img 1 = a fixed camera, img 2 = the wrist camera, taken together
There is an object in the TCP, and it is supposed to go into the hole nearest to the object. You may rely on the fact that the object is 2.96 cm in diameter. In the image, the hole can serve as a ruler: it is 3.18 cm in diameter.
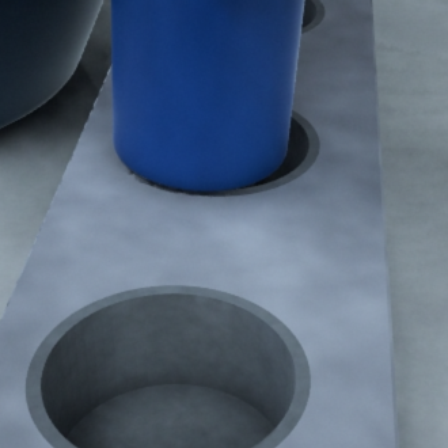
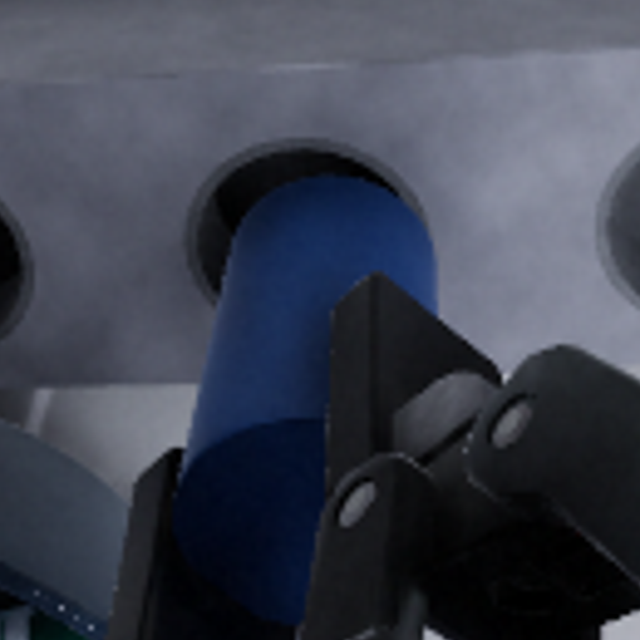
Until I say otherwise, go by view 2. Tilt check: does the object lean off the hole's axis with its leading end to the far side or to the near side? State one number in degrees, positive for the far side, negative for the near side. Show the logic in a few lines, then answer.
If it were straight, the object would be seen about 32° from end-on
It's seen about 29° from end-on
Its tail end leans 32 - 29 = 3° to the near side, so its leading end points to the far side
So: +3
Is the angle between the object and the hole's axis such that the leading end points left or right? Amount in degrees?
1° left
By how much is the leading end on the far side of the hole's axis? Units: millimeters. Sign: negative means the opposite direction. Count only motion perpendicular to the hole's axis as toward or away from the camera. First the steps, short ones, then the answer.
View 2: leading end at [332, 267], hole at [307, 247]
View 1: leading end at [200, 142], hole at [217, 140]
Let g be the gap along the axis, d the offset away from view 2's camera, and s the offset to the right in view 2
s ≈ 4.0 mm
In view 2 it looks 2.1 mm out along the axis: 0.52 g + 0.85 d - 0.01 s = 2.1
In view 1 it looks -0.5 mm out along the axis: 0.86 g + 0.16 d - 0.48 s = -0.5
Solving: g = 1.3 mm, d = 1.7 mm
So: +1.7
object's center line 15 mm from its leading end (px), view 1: [204, 63]
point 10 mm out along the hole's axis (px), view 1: [218, 88]
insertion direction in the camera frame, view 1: [-0.03, 0.81, 0.59]
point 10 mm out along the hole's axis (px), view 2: [301, 285]
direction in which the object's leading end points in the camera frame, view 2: [0.06, -0.32, 0.95]
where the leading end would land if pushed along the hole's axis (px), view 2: [333, 262]
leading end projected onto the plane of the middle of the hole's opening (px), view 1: [200, 149]
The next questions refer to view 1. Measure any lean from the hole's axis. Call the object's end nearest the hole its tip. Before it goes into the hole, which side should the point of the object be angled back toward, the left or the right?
It should be angled back toward the right.
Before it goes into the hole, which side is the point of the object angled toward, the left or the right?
It's angled toward the left.
